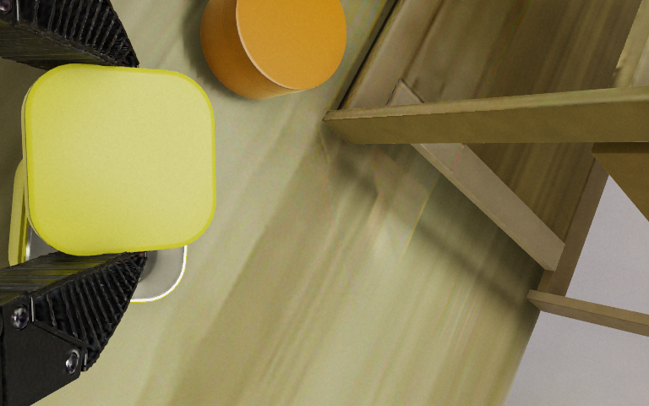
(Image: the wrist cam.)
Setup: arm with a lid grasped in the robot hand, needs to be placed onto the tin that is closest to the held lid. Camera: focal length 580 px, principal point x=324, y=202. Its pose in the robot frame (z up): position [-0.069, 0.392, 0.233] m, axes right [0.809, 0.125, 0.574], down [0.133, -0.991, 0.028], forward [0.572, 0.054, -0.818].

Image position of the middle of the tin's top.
x=114, y=224

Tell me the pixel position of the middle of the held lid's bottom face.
x=120, y=160

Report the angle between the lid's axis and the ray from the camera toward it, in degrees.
13°

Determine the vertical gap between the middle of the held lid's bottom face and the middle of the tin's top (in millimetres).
12.8 mm

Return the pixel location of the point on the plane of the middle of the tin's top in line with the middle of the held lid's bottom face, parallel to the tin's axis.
x=109, y=162

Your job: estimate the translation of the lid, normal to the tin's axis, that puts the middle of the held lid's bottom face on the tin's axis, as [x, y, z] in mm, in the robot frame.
[4.5, -20.2, 0.0]

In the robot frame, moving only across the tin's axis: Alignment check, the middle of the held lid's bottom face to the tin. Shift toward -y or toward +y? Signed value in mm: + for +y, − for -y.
-20.2

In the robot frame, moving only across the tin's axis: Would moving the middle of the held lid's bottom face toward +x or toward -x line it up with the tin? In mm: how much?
+x, 4.5 mm

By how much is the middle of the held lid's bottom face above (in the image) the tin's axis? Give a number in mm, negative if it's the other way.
20.7

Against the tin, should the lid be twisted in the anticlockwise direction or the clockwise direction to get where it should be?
clockwise

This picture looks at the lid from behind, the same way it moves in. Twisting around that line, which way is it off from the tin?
Counterclockwise.

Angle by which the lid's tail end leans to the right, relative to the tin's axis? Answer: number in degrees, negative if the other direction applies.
-3

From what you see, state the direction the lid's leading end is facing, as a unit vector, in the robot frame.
[0.05, 0.03, -1.00]
